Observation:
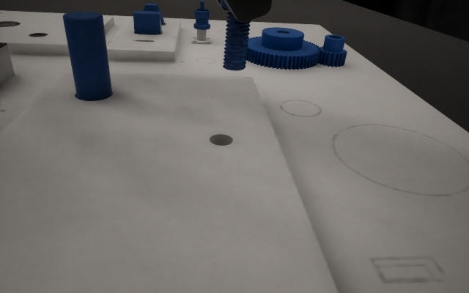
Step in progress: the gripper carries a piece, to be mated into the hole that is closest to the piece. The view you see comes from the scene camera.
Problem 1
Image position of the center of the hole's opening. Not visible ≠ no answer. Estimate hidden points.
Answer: x=221, y=139
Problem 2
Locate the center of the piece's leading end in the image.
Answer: x=234, y=67
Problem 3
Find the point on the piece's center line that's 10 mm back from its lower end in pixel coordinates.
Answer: x=236, y=39
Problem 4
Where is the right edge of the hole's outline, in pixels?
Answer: x=232, y=140
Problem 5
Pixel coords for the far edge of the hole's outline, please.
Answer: x=221, y=134
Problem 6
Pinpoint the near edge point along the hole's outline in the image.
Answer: x=220, y=145
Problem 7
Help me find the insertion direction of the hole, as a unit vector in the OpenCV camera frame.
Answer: [-0.06, 0.86, 0.50]
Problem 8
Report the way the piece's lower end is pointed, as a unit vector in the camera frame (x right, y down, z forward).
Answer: [-0.09, 0.86, 0.50]
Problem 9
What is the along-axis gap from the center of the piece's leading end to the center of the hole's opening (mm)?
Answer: 28.2
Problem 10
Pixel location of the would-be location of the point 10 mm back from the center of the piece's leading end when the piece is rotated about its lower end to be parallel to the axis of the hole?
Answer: x=235, y=38
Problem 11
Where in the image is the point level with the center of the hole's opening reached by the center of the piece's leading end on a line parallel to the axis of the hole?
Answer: x=229, y=136
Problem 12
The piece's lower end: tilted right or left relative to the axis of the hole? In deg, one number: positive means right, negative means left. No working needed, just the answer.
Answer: -2
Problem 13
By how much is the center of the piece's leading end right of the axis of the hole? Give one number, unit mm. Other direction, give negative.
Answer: 3.4
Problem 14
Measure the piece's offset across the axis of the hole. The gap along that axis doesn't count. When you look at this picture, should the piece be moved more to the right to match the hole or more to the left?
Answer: left
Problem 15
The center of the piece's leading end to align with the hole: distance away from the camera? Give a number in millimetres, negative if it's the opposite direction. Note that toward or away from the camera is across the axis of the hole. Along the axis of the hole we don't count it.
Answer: -2.9
